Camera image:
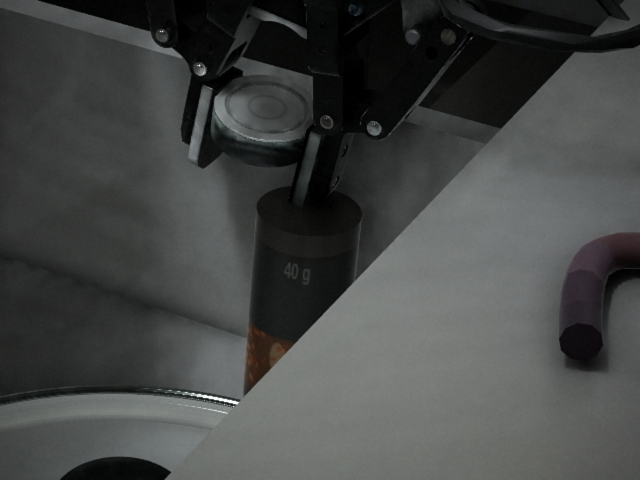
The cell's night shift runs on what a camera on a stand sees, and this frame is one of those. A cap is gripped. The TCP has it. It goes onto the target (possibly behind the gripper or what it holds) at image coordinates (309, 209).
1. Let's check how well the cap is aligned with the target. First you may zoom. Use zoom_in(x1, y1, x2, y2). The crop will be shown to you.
zoom_in(100, 50, 410, 360)
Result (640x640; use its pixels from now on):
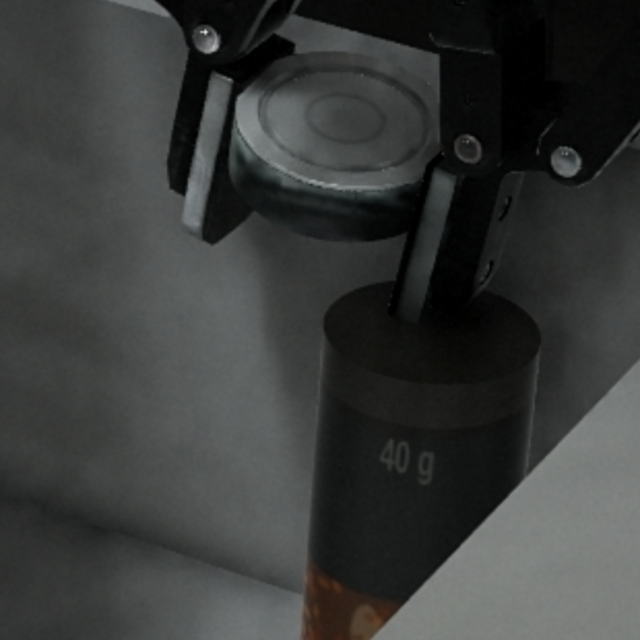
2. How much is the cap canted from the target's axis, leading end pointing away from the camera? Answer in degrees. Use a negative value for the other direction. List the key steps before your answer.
If it were straight, the cap would be seen about 64° from end-on
It's seen about 52° from end-on
Its upper end leans 64 - 52 = 12° closer to the camera, so its leading end points farther from the camera
Answer: 12
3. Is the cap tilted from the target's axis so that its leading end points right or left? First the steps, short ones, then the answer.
Leading end at (337, 172)
10 mm back along its center line: (343, 129)
If it were straight, that would be at (341, 123)
The difference has a component of 3.1 px right
At about 5.45 px/mm, that's 3.1 / 5.45 = 0.6 mm
Its upper end leans asin(0.6 / 10) = 3° that way, so its leading end points left
Answer: left
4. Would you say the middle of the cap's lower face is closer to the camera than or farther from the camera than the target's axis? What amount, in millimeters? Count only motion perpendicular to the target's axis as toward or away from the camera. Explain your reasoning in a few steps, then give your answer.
Leading end at (337, 172), target at (431, 330)
Gap along the axis ≈ 21.6 mm
Pushed straight on, it lands at (329, 275)
Its miss has a component of 46.0 px farther from the camera
Scale that way ≈ 2.53 px/mm
Offset = 46.0 / 2.53 = 18.2 mm
Answer: farther, 18.2 mm
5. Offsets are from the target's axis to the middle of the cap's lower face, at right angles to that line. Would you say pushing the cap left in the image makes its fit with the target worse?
Yes
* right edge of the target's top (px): (541, 339)
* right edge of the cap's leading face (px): (445, 186)
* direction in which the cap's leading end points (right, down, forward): [-0.14, 0.74, 0.66]
